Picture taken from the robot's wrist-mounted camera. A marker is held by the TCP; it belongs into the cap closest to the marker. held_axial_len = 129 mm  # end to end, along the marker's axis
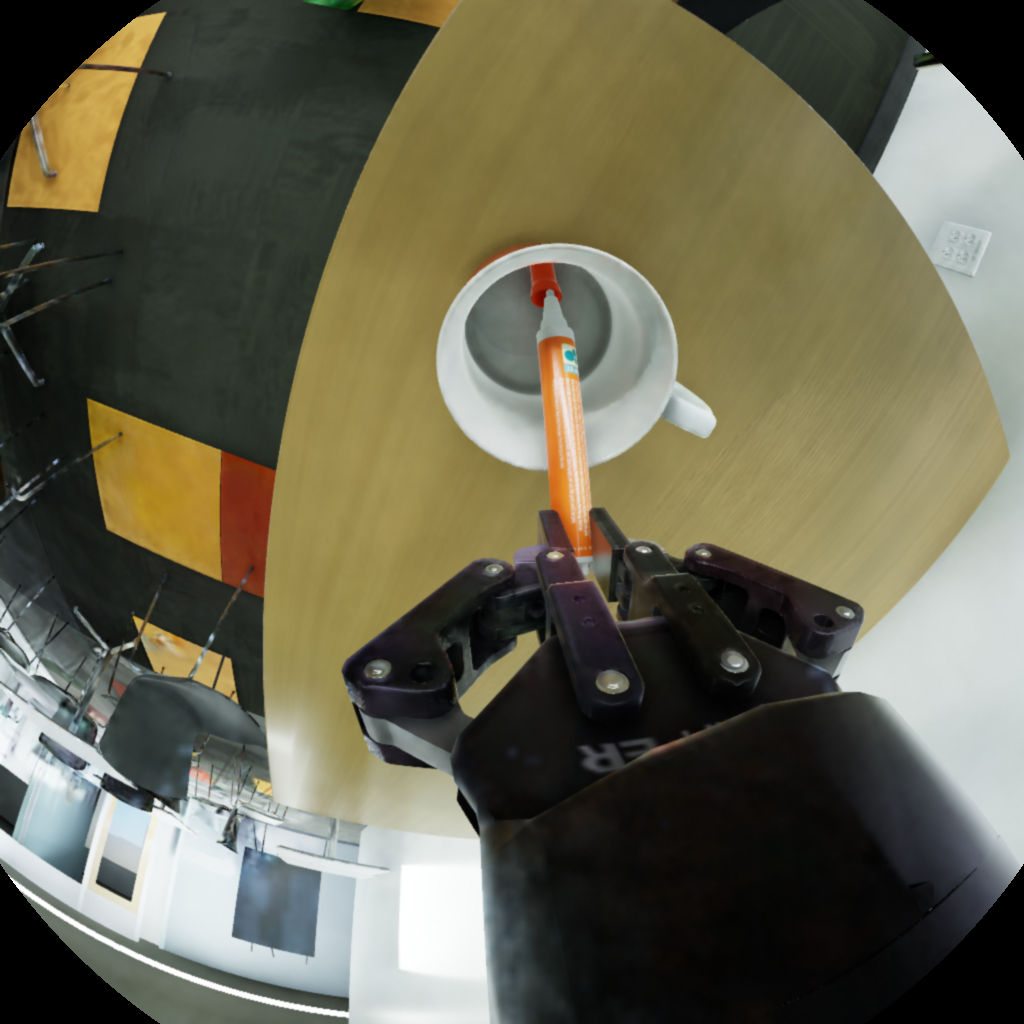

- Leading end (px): [549, 290]
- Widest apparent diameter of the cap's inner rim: 26 px
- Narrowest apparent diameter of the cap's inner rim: 17 px
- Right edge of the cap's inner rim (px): [559, 296]
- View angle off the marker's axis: 54 deg
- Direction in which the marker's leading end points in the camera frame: [-0.06, -0.99, 0.12]
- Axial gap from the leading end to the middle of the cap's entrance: 3 mm
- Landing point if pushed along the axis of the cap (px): [549, 285]
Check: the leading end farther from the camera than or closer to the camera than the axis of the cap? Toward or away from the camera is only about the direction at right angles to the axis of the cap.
Closer
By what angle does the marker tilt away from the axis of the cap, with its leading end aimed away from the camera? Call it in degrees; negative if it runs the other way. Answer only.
-6
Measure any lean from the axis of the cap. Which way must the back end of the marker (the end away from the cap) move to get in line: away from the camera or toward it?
Toward it
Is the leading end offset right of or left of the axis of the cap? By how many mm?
Right, 2 mm
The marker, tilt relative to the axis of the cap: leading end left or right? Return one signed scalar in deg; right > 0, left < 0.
2
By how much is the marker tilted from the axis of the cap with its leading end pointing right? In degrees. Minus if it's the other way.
2
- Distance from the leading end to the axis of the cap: 9 mm
